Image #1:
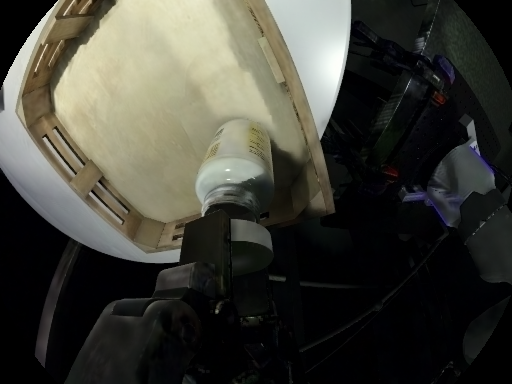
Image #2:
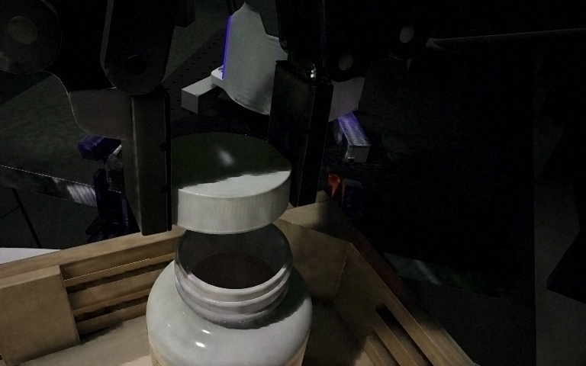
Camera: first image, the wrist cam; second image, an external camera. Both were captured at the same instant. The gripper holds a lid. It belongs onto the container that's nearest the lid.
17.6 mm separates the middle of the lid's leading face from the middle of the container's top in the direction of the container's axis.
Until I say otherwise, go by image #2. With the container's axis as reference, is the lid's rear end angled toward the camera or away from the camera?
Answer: away
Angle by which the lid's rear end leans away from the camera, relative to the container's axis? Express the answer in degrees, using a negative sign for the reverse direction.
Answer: +7
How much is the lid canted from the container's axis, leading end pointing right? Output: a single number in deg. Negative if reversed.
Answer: 0
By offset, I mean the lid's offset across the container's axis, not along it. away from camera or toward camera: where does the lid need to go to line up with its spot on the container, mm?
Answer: toward camera, 4.4 mm
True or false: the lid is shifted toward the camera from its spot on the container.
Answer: False
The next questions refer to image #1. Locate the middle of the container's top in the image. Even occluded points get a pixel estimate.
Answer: (229,221)
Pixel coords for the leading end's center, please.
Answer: (233,242)
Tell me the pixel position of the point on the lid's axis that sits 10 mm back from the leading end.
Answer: (233,259)
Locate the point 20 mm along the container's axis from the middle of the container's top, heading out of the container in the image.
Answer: (225,250)
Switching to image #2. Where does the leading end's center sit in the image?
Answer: (221,194)
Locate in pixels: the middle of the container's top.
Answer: (234,247)
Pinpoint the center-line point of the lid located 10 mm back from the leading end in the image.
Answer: (222,163)
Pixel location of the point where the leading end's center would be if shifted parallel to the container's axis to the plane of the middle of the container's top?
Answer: (219,237)
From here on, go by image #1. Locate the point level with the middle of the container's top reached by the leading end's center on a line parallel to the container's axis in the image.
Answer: (236,216)
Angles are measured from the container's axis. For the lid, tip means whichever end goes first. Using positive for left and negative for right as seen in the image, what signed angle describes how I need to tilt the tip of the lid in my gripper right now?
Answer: -7°
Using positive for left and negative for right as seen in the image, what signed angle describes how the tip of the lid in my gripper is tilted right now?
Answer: 7°
